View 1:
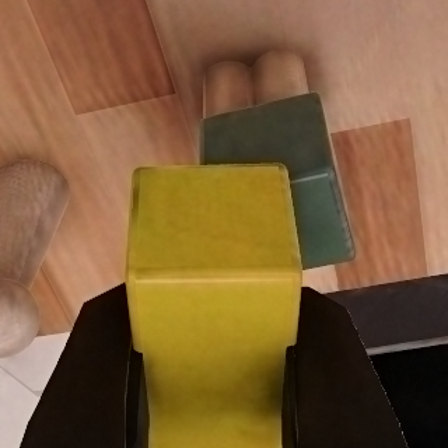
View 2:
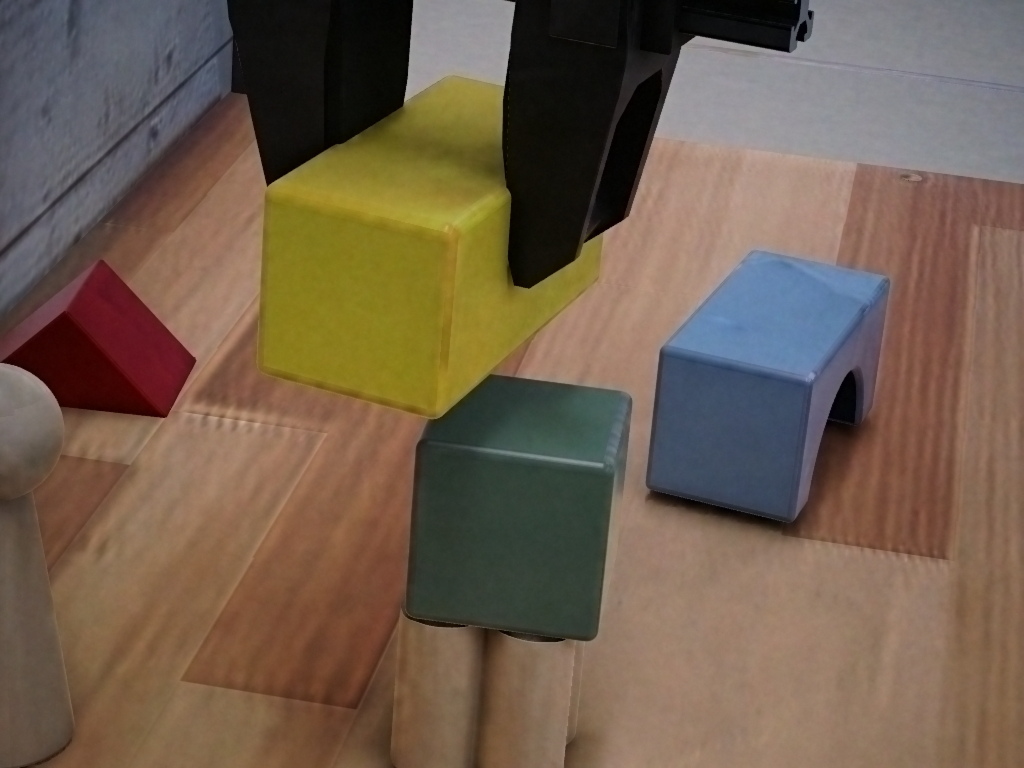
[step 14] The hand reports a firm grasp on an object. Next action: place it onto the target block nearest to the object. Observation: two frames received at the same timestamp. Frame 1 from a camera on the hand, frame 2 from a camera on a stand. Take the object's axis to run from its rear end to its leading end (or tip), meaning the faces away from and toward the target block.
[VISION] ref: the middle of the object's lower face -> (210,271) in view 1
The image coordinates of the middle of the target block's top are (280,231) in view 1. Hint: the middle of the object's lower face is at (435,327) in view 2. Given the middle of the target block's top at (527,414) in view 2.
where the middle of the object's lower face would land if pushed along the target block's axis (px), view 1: (209,235)
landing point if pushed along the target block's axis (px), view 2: (431,393)
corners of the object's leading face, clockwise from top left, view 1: (131,162), (286,158), (274,359), (150,360)
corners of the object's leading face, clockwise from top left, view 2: (251,376), (434,242), (601,283), (438,426)
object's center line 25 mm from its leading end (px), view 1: (214,371)

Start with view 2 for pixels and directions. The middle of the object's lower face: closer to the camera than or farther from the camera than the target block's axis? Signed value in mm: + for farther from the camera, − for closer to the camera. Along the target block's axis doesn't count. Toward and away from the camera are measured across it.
4.8

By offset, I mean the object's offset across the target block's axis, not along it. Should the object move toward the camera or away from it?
toward
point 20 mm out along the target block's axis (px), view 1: (287,302)

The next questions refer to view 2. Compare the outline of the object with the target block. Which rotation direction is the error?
Clockwise

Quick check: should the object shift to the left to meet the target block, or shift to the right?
It should shift to the right.

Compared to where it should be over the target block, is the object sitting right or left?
left

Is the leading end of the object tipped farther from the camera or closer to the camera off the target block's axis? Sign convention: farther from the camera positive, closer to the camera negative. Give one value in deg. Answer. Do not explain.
1
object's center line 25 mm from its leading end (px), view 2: (448,167)
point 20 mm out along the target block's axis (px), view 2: (538,288)

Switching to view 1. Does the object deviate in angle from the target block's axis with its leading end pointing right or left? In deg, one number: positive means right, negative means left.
-1
